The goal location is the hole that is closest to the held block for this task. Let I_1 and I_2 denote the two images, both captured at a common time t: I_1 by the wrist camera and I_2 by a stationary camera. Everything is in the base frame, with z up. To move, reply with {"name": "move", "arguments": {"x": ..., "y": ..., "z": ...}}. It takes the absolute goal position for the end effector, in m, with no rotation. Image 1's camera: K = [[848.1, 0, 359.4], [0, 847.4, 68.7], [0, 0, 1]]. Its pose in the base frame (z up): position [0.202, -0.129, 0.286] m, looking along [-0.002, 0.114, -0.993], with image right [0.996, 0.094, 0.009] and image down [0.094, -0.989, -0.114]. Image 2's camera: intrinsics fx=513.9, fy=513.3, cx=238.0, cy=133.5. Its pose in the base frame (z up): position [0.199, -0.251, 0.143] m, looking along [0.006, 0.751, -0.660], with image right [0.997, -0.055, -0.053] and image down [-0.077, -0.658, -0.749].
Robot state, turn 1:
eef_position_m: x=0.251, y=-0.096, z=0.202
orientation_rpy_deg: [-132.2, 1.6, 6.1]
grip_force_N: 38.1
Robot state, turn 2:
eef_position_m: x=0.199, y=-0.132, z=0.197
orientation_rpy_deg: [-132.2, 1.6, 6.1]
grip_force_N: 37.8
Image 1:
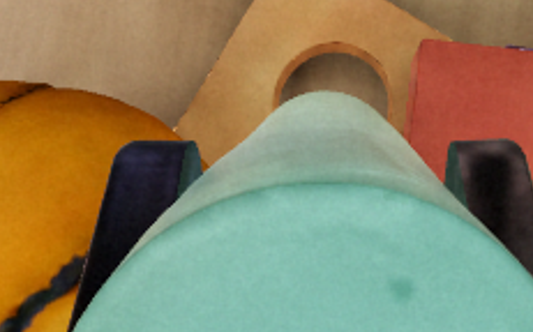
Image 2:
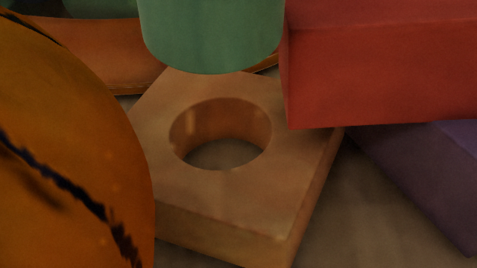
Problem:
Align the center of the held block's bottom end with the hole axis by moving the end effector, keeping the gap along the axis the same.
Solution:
{"name": "move", "arguments": {"x": 0.198, "y": -0.113, "z": 0.197}}
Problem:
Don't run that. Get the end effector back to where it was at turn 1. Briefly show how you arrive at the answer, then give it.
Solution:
Now at x=0.199, y=-0.132, z=0.197
Move by x=0.052, y=0.036, z=0.005
x: 0.199 + 0.052 = 0.251
y: -0.132 + 0.036 = -0.096
z: 0.197 + 0.005 = 0.202
Final answer: {"name": "move", "arguments": {"x": 0.251, "y": -0.096, "z": 0.202}}
